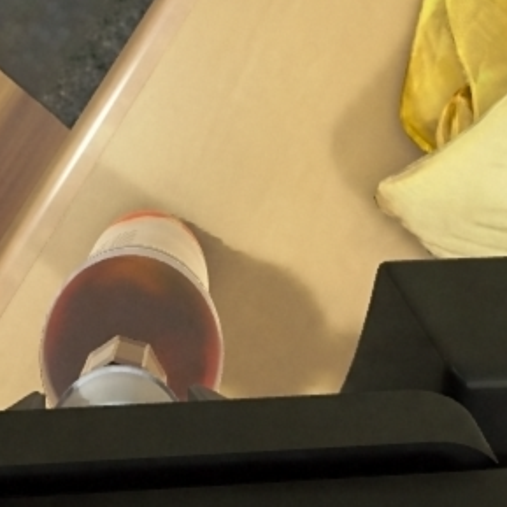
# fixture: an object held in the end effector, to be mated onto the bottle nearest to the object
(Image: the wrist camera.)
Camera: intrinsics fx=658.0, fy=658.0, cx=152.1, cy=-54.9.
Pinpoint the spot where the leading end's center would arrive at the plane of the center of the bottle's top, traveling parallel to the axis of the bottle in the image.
(132, 380)
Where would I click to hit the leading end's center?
(117, 449)
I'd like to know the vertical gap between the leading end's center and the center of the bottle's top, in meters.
0.043 m
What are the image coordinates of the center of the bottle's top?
(117, 408)
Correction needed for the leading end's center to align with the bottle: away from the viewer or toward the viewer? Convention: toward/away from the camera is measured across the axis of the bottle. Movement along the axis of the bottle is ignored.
away
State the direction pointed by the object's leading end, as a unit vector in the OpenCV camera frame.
[-0.05, 0.32, 0.95]
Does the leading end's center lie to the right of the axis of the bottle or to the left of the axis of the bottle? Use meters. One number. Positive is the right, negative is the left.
0.002
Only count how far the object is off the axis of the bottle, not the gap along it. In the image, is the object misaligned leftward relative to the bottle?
No
